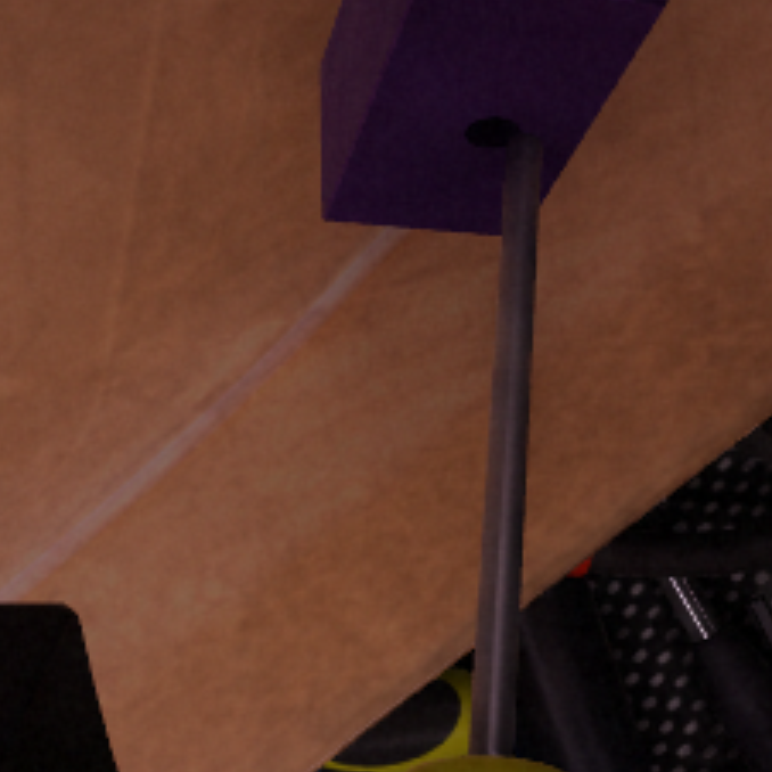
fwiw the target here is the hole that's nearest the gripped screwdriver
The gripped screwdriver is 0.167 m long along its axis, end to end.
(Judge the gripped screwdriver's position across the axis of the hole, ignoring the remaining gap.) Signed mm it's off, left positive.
-4 mm

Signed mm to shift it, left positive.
4 mm

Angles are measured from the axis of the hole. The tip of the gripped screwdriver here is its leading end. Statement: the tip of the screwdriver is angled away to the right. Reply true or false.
true

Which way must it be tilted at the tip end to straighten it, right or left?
left
